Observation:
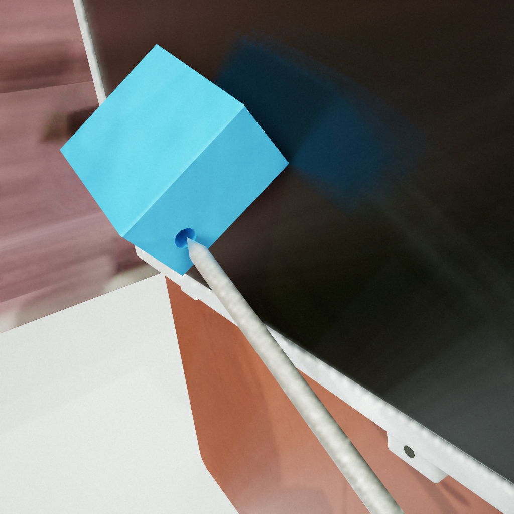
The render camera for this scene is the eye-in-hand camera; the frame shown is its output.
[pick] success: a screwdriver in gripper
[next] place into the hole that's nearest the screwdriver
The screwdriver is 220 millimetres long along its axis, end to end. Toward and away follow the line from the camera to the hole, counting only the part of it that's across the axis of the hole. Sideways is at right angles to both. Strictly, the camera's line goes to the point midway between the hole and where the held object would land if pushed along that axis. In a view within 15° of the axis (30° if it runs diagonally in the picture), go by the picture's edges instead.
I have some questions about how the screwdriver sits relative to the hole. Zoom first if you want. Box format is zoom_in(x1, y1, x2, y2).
zoom_in(150, 200, 260, 310)
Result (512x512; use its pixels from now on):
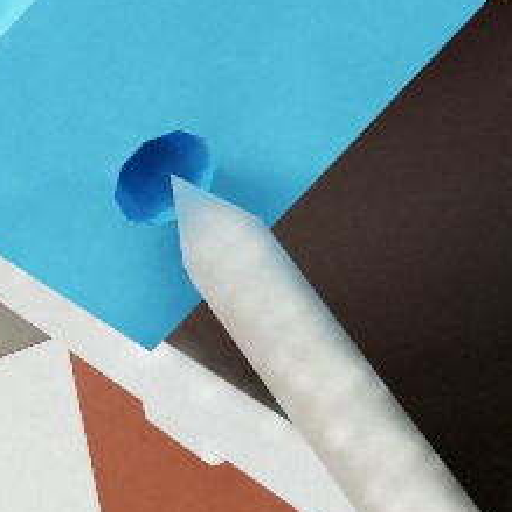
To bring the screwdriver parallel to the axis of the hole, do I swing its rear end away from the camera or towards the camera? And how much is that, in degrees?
Towards, 9°
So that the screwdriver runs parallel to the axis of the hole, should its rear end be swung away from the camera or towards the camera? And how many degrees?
Towards, 9°
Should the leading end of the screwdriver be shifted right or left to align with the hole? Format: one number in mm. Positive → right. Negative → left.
-0.4
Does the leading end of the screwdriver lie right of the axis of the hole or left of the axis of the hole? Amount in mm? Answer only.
Right, 0.4 mm
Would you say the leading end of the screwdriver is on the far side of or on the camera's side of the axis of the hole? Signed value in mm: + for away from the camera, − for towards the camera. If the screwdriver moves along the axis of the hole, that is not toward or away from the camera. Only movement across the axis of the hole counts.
-0.2
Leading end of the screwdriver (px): (170, 173)
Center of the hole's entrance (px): (165, 179)
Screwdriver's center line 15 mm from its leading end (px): (315, 372)
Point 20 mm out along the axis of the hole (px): (359, 405)
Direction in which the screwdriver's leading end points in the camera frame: [-0.54, -0.67, 0.50]
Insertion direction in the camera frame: [-0.54, -0.55, 0.63]
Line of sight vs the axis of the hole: 44°
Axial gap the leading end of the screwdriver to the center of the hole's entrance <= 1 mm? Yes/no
Yes
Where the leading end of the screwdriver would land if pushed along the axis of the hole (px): (169, 172)
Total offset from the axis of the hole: 0.4 mm
